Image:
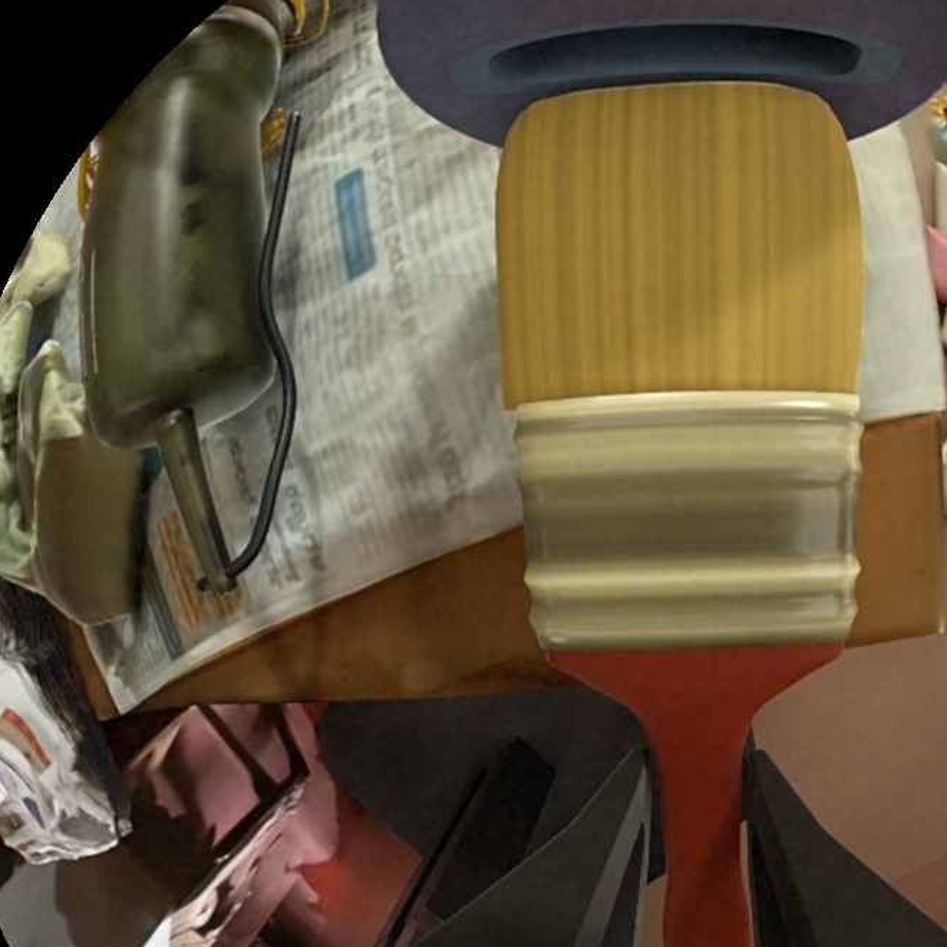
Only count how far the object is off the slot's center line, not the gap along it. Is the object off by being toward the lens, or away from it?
Away from the lens, 9 mm.
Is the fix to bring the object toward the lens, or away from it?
Toward the lens, 9 mm.
